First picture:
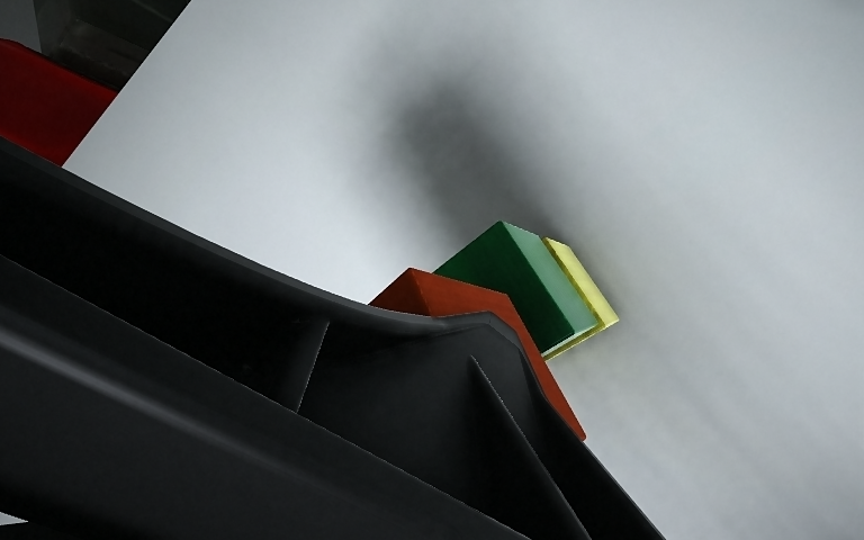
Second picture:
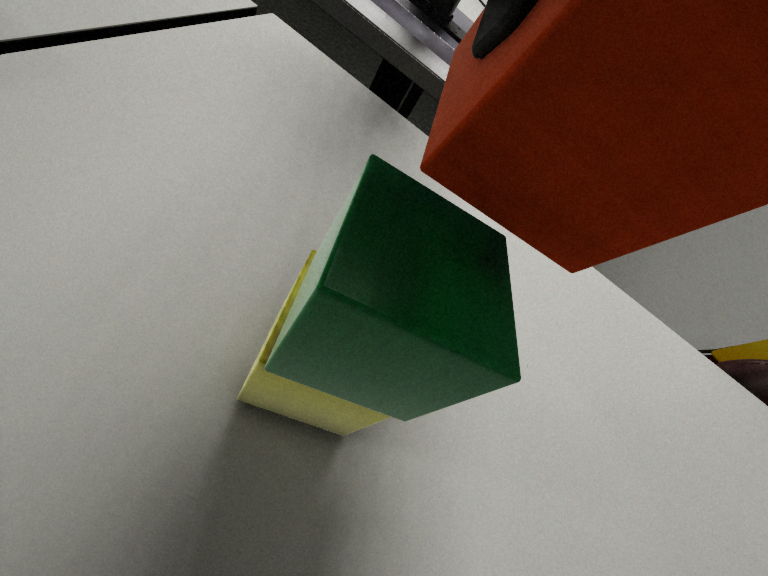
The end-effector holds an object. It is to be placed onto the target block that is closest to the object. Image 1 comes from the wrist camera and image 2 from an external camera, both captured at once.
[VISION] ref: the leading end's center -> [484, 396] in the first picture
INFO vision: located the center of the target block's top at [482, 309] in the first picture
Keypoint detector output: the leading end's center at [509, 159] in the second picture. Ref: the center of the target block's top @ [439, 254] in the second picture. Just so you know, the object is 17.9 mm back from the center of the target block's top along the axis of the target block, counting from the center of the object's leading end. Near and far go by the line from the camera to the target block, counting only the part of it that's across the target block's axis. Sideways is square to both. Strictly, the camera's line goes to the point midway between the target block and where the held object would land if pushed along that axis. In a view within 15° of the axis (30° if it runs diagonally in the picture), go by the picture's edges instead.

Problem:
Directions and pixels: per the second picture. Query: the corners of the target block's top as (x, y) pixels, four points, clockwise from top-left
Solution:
[371, 150], [507, 235], [524, 383], [315, 287]

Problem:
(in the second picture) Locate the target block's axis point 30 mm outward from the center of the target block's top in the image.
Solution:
[539, 159]

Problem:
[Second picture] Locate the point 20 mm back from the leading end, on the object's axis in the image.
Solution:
[583, 100]

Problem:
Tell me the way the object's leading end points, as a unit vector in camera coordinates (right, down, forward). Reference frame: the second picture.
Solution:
[-0.47, 0.31, 0.83]

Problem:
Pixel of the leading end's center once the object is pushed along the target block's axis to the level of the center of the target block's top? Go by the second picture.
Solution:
[466, 204]

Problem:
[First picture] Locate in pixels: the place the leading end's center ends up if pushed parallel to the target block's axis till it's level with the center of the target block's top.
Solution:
[503, 385]

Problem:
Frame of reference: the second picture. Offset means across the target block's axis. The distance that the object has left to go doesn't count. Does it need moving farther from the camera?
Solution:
No.

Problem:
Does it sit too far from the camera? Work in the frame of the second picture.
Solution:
Yes.

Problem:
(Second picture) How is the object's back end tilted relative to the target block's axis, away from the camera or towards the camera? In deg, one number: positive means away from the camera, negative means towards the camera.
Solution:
-9

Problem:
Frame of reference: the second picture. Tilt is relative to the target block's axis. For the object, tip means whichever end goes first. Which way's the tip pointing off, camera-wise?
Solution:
Away from the camera.

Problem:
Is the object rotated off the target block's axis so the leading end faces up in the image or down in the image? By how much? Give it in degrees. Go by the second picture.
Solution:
8° up

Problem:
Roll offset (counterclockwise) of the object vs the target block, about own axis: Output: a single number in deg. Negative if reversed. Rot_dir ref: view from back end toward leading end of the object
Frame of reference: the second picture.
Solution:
+1

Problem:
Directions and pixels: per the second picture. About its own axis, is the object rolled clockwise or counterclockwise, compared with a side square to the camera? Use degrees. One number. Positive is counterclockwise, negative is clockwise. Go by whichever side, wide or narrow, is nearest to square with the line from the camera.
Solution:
+28

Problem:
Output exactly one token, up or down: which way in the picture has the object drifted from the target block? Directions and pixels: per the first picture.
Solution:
down

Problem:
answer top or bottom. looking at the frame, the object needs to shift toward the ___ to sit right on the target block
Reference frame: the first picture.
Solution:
top
